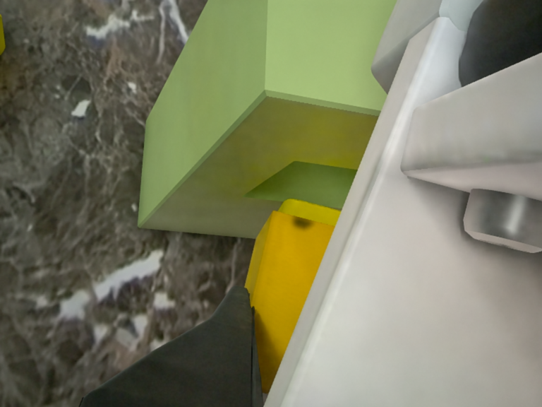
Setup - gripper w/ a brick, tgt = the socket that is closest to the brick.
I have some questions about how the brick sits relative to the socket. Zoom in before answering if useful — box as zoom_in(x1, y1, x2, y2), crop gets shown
zoom_in(180, 60, 500, 380)
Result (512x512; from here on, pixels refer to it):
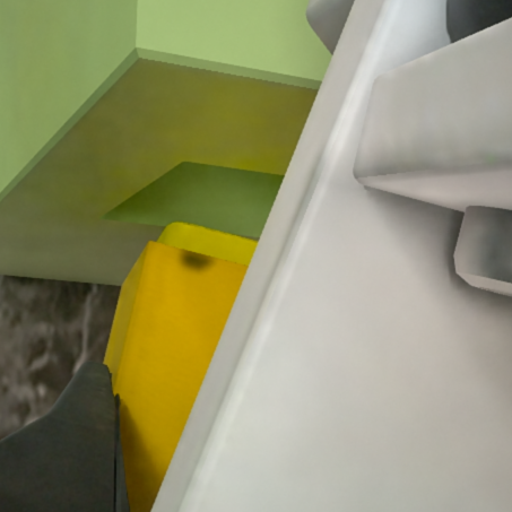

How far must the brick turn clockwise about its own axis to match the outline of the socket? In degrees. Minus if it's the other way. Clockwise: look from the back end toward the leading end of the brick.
13

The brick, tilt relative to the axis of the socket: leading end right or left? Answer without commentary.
Right

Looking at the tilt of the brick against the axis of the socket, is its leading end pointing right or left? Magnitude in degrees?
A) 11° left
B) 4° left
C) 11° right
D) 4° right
C

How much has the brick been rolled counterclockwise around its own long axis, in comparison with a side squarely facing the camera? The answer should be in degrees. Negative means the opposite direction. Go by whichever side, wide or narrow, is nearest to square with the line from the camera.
-11

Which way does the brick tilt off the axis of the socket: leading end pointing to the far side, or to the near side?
Far side

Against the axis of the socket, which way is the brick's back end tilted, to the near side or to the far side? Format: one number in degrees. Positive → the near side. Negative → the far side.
4

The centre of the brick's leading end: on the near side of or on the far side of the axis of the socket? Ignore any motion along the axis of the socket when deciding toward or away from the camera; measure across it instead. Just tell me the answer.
Far side

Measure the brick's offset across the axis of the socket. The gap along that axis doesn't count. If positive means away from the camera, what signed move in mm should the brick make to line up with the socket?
-2.2 mm

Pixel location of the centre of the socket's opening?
(245, 207)

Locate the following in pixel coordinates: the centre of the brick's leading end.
(238, 261)

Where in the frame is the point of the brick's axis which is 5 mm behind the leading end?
(232, 291)

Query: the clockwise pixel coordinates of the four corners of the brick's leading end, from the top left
(171, 217), (347, 264), (294, 297), (144, 258)

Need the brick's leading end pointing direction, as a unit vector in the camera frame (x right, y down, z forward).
[0.22, -0.94, 0.27]

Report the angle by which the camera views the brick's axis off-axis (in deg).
75°

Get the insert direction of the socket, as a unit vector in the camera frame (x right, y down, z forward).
[0.03, -0.97, 0.22]

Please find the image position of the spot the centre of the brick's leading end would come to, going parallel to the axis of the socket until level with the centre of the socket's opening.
(238, 210)

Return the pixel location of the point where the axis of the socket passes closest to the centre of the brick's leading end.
(245, 258)

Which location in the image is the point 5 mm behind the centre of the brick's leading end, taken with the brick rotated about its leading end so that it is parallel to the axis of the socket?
(238, 292)
